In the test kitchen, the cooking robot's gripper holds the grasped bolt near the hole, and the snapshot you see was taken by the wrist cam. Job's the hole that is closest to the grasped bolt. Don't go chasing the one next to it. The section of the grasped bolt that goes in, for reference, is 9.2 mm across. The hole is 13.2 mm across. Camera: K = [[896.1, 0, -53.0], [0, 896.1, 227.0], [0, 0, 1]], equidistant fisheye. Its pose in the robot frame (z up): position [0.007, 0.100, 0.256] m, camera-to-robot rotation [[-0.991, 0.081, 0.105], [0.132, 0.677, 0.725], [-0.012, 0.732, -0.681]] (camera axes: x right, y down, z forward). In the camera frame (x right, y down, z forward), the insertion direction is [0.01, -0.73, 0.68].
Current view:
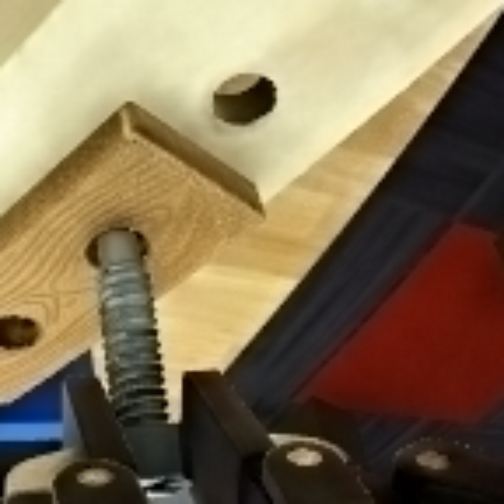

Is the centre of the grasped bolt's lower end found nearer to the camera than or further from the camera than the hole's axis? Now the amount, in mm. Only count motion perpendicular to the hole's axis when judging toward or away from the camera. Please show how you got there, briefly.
Leading end at (117, 238), hole at (117, 250)
Gap along the axis ≈ 2.5 mm
Pushed straight in, it lands at (115, 229)
Its miss has a component of 21.2 px nearer to the camera
Scale that way ≈ 3.16 px/mm
Offset = 21.2 / 3.16 = 6.7 mm
Answer: 6.7 mm nearer
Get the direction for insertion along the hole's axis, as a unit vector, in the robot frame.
[0.00, 0.00, -1.00]
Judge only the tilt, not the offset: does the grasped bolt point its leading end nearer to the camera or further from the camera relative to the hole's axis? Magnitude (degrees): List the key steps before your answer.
Leading end at (117, 238)
50 mm back along its center line: (147, 477)
If it were straight, that would be at (147, 454)
The difference has a component of 29.2 px further from the camera
At about 2.52 px/mm, that's 29.2 / 2.52 = 11.6 mm
Its rear end leans asin(11.6 / 50) = 13° that way, so its leading end points nearer to the camera
Answer: 13° nearer
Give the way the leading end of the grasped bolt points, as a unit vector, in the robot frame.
[0.01, -0.23, -0.97]
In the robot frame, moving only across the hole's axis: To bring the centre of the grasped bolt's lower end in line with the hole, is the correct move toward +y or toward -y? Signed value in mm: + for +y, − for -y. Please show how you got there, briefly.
Move to the right ≈ -0.3 mm, along [-0.99, -0.11, 0.00]
Move further from the camera ≈ 6.7 mm, along [-0.11, 0.99, 0.00]
y: -0.3 × -0.11 + 6.7 × 0.99 = 6.7 mm
Answer: 6.7
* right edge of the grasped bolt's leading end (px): (137, 235)
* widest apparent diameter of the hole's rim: 62 px
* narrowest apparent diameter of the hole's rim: 40 px
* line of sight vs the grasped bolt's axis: 62°
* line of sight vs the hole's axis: 49°
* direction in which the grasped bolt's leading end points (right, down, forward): [-0.03, -0.87, 0.50]
